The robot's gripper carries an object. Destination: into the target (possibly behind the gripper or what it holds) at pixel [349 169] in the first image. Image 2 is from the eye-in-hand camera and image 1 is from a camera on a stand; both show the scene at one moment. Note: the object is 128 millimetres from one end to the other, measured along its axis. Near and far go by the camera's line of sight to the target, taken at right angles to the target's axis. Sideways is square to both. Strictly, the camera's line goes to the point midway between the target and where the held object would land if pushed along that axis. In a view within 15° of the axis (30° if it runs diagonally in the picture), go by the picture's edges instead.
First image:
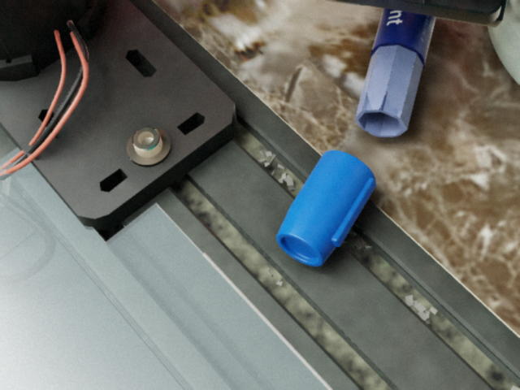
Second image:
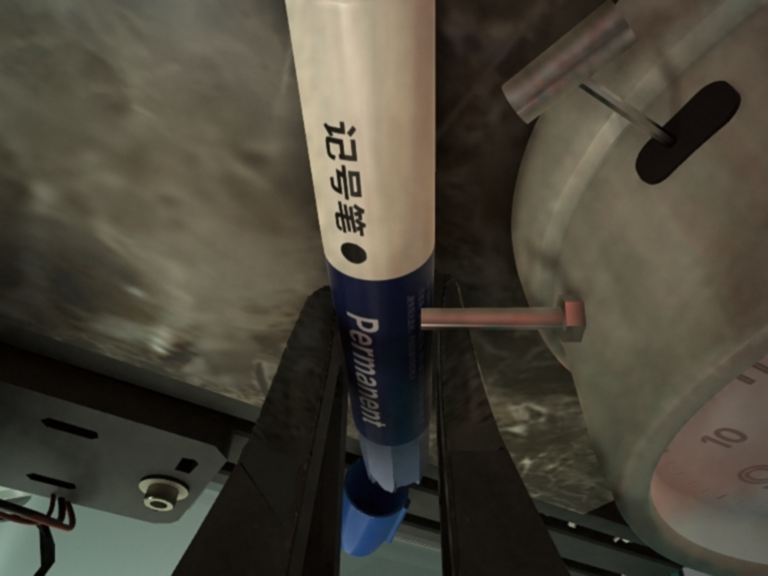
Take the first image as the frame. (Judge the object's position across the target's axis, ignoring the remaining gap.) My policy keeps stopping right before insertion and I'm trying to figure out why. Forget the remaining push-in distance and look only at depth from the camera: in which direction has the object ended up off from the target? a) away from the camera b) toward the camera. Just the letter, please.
b
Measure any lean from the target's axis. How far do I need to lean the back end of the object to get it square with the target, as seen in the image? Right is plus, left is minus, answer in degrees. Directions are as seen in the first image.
14°
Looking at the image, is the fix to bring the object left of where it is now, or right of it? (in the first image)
The fix is to bring it left.
